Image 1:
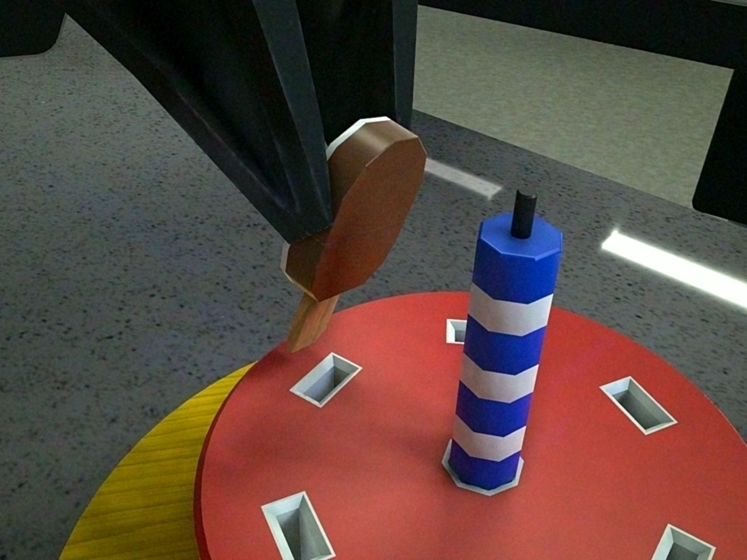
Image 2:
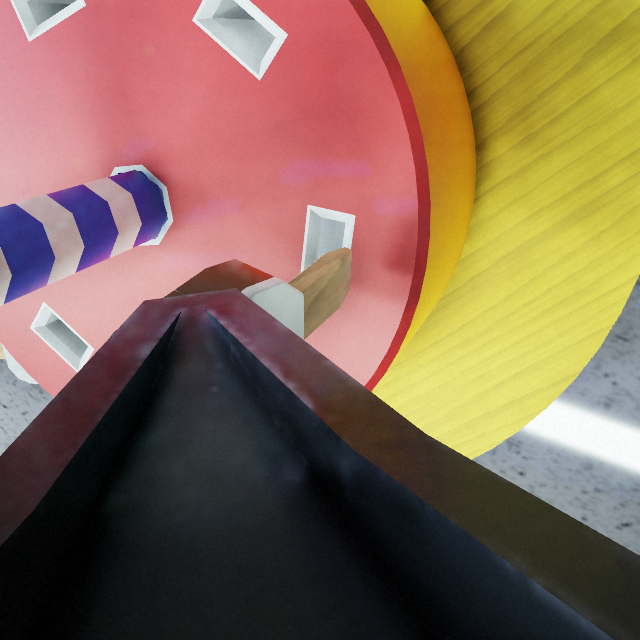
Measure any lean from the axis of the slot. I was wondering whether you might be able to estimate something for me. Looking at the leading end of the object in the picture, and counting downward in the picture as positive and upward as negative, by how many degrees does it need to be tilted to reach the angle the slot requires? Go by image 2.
+14°

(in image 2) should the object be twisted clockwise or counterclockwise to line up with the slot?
counterclockwise

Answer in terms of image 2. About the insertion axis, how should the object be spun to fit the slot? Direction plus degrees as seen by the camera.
CCW 3°

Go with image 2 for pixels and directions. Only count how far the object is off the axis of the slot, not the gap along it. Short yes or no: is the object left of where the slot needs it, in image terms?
No

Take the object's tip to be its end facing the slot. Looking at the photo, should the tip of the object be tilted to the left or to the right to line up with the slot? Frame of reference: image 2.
To the left.

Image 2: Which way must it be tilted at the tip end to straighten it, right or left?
left

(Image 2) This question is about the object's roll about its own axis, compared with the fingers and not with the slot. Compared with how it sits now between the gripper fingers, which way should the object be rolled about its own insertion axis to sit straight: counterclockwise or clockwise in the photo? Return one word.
counterclockwise
